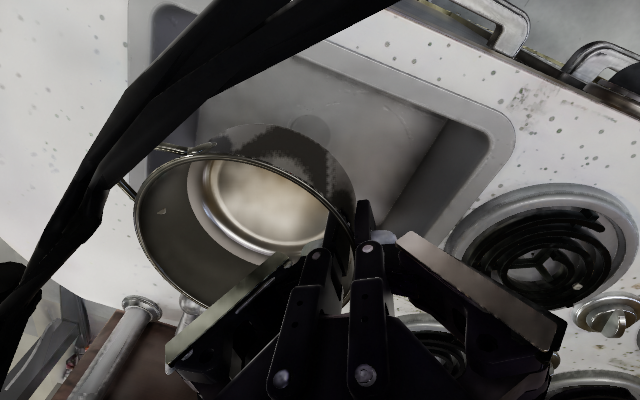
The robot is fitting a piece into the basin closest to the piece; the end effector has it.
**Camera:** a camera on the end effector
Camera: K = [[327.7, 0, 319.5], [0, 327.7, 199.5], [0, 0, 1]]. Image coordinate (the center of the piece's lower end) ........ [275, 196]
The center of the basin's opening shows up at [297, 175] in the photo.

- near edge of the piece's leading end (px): [296, 134]
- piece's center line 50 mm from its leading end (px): [251, 244]
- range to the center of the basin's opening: 24.5 cm
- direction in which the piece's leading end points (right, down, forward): [0.18, -0.57, 0.80]
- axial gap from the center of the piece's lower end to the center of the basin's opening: 19 mm
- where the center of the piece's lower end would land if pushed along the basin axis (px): [281, 182]
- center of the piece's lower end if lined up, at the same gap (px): [293, 189]
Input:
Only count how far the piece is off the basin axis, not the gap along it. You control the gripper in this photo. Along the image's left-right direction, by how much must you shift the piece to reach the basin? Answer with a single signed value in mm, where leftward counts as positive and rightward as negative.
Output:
-10 mm
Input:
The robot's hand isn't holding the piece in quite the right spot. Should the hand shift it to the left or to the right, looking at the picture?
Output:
It should shift it to the right.
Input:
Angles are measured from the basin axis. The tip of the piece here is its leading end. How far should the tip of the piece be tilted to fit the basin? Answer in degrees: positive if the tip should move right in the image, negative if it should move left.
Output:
-4°
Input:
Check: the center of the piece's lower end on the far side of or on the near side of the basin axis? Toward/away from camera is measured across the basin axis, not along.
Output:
far side
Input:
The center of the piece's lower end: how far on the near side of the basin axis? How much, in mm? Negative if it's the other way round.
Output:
-11
